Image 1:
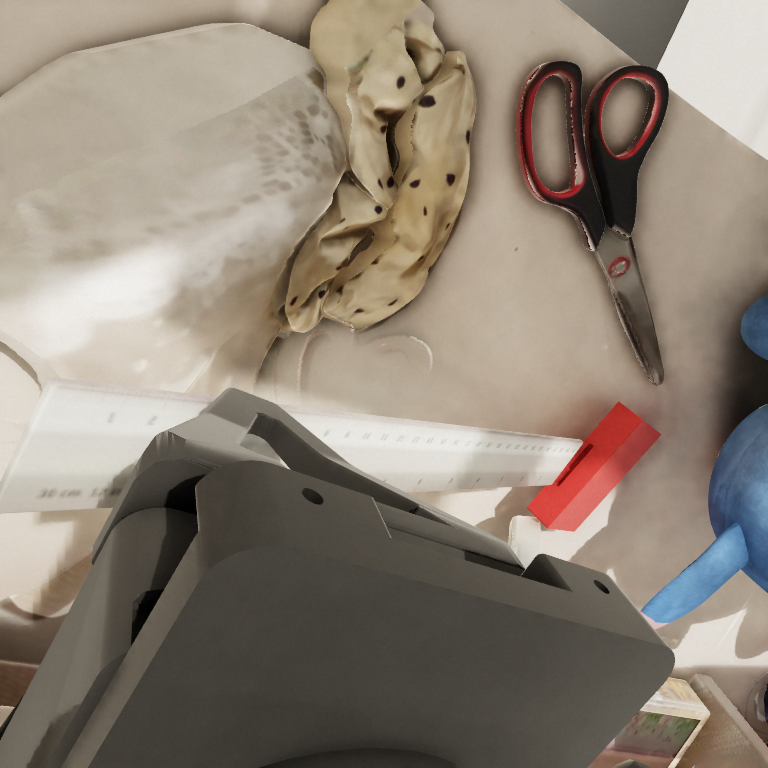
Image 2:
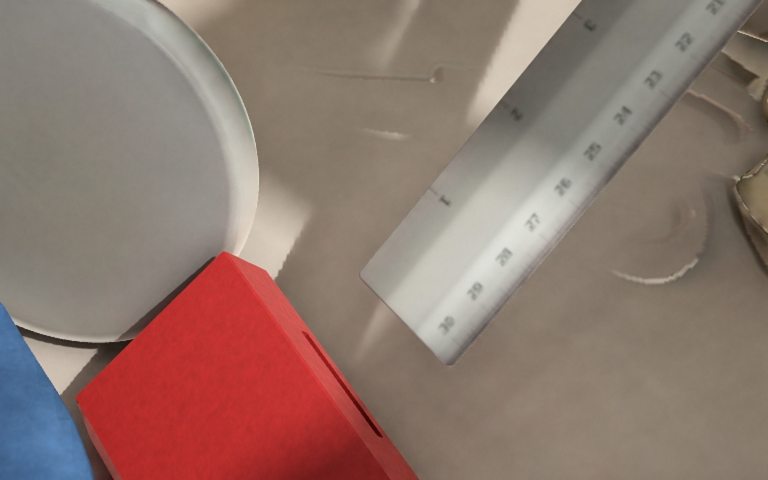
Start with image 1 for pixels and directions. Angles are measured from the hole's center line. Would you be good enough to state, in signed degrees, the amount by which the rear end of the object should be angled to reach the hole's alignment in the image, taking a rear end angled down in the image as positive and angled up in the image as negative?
-7°
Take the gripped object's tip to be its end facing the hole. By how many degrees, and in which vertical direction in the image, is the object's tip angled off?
7° up
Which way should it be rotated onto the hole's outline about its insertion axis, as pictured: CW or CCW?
CW
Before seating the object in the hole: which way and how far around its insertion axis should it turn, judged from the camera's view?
clockwise 2°
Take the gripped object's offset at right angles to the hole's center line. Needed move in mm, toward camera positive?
-2.3 mm
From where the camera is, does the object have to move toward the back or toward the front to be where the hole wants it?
back
